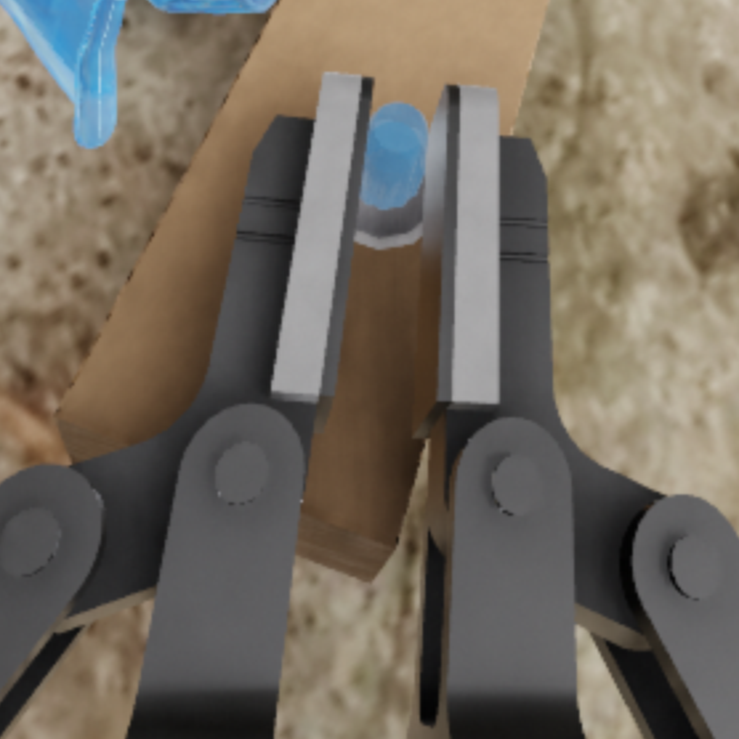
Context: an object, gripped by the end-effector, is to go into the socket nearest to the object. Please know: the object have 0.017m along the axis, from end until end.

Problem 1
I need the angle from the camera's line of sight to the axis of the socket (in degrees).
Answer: 25 degrees
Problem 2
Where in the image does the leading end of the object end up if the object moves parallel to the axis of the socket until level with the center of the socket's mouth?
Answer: [383, 183]
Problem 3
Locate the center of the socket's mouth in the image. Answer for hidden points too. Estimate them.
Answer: [384, 181]
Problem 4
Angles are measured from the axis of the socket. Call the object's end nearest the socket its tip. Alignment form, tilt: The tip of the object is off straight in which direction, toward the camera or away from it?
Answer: The tip is off straight by 4° away from the camera.
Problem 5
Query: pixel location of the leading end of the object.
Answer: [386, 173]
